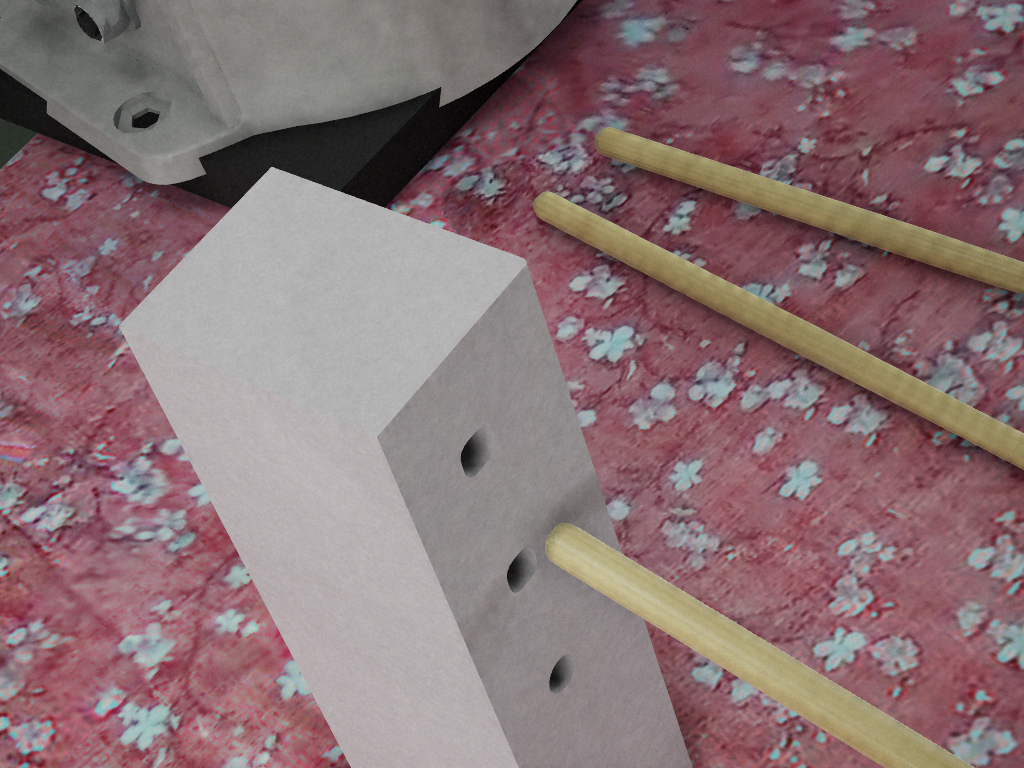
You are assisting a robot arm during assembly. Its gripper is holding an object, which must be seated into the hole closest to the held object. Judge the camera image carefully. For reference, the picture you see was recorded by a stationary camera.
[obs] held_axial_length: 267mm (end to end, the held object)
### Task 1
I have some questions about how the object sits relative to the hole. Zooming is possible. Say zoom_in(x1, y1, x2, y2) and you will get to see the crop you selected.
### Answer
zoom_in(440, 370, 700, 630)
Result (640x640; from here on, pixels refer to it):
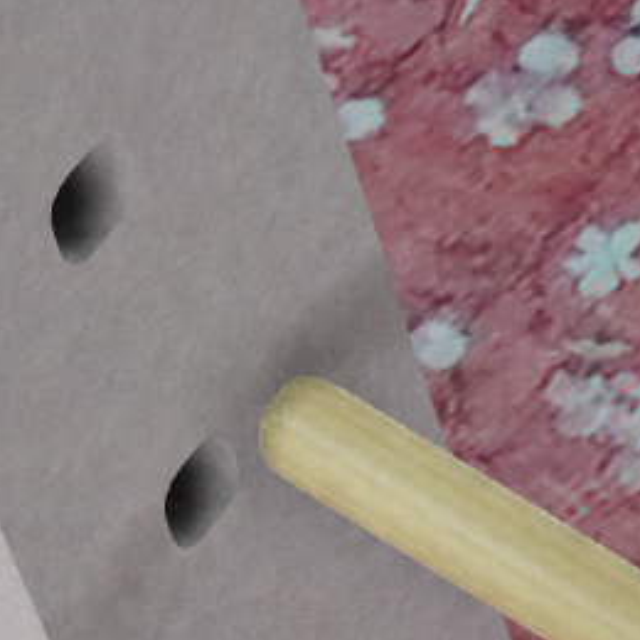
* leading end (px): [271, 408]
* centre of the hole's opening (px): [202, 490]
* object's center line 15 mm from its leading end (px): [449, 517]
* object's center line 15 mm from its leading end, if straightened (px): [444, 484]
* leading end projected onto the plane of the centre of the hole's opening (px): [236, 392]
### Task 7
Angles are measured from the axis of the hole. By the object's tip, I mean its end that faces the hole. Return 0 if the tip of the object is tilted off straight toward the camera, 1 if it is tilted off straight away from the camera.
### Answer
0
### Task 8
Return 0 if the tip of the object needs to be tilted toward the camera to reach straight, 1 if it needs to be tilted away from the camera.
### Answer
1
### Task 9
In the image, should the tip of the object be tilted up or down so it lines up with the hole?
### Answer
down
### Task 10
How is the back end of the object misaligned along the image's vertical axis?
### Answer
Tilted down
